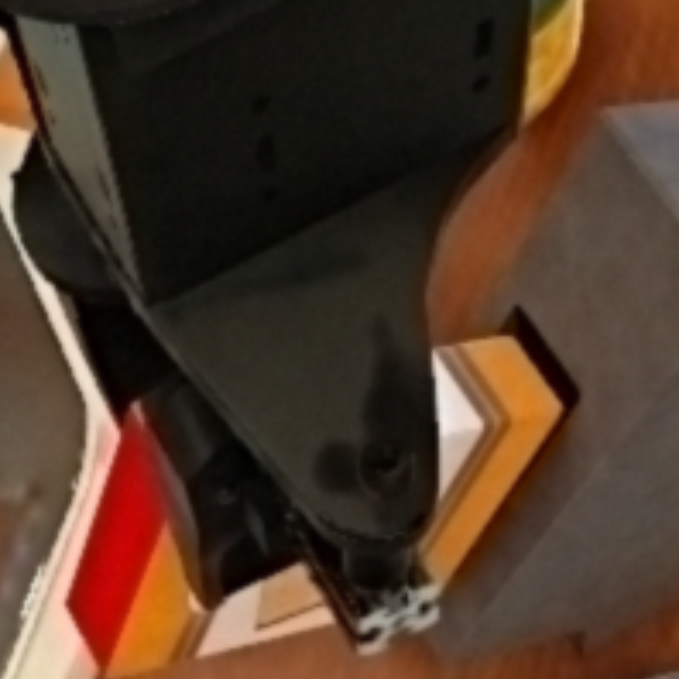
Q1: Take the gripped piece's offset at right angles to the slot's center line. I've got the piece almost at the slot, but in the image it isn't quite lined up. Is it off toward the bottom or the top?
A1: bottom
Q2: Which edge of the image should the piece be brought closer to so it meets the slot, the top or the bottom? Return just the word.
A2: top
